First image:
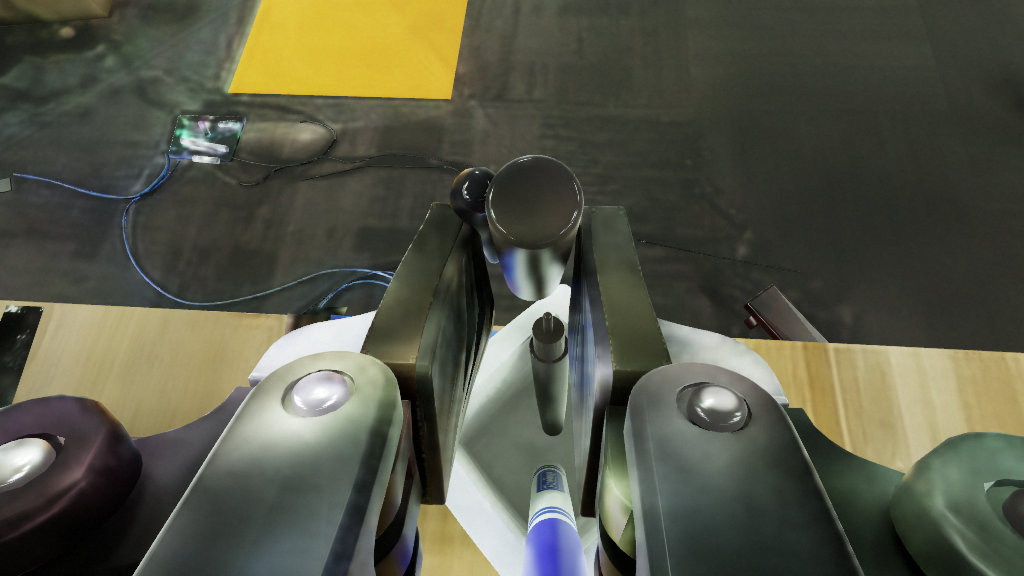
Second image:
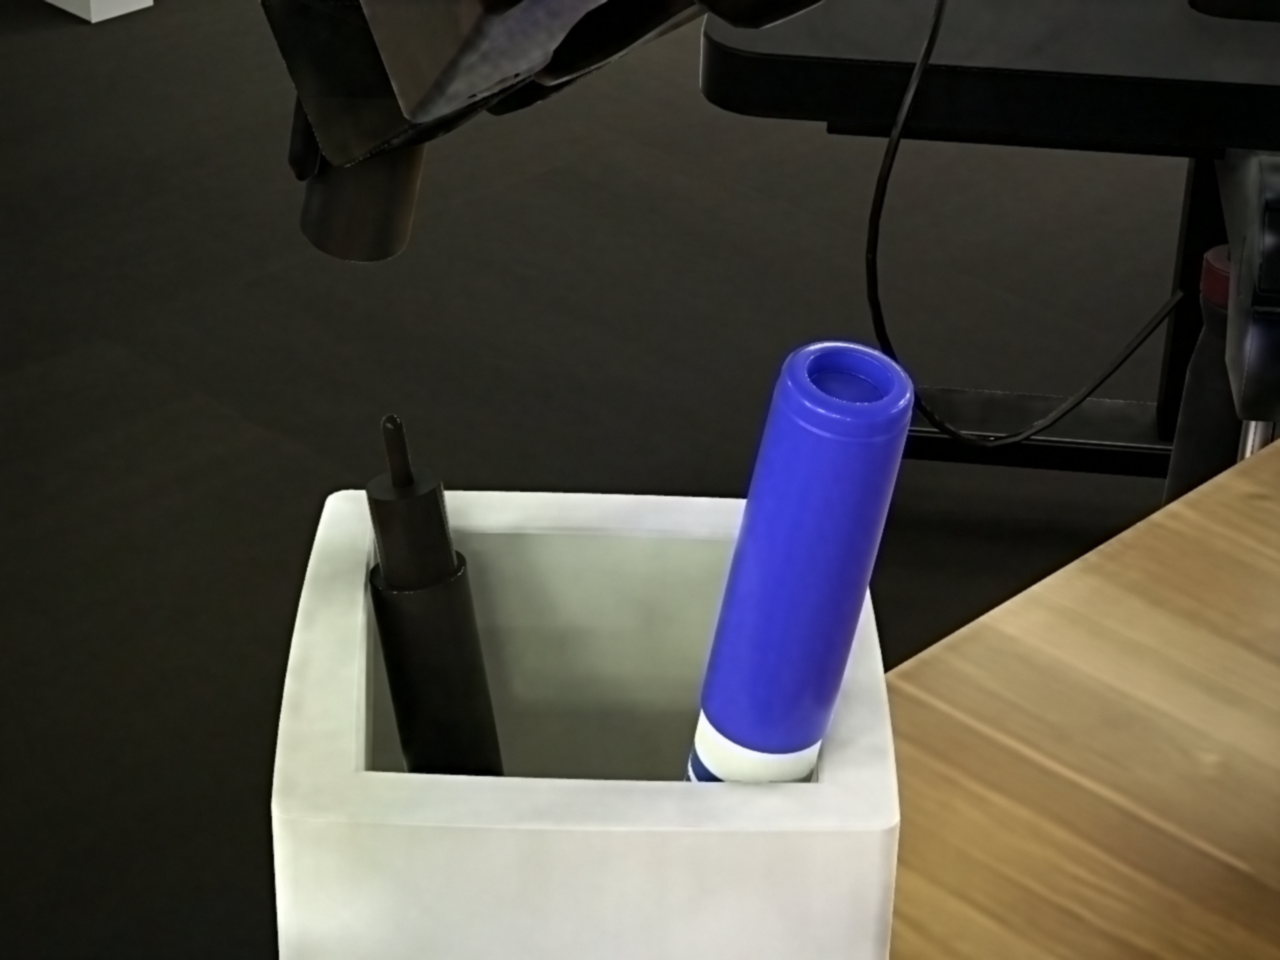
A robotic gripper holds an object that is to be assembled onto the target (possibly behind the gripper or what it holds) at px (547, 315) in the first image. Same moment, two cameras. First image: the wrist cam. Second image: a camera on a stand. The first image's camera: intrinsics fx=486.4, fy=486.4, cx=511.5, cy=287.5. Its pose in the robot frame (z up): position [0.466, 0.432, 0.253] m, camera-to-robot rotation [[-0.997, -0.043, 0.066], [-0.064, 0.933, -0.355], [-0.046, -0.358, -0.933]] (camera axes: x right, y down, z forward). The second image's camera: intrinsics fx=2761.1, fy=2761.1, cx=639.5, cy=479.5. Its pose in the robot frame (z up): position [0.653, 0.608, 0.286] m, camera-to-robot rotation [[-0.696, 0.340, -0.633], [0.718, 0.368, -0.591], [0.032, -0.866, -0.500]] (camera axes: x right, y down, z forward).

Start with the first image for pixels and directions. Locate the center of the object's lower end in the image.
(532, 273)
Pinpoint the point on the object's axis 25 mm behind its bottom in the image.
(532, 248)
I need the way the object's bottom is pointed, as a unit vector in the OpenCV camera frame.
[0.04, 0.13, 0.99]
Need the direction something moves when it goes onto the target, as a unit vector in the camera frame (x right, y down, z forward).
[0.05, 0.36, 0.93]
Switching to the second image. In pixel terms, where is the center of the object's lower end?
(353, 231)
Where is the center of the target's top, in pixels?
(391, 416)
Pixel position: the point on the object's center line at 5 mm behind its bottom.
(360, 194)
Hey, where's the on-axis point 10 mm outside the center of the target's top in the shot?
(390, 340)
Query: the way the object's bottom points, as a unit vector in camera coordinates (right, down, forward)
[-0.21, 0.76, 0.61]
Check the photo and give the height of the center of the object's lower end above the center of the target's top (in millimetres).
24.5
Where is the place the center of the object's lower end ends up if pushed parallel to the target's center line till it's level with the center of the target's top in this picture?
(358, 422)
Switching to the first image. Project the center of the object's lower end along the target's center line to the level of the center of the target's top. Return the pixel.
(533, 308)
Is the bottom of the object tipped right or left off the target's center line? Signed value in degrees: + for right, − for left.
-1
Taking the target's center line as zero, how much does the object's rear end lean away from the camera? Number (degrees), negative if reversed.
-13
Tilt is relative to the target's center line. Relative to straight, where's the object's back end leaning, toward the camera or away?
It's leaning toward the camera.
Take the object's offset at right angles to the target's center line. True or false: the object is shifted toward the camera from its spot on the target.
False
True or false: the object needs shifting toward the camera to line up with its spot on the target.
True
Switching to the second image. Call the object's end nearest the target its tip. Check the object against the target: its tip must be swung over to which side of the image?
Right
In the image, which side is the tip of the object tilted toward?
Left
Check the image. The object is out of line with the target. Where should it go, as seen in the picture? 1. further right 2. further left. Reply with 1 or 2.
1
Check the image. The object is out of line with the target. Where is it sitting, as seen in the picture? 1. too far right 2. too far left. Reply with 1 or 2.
2
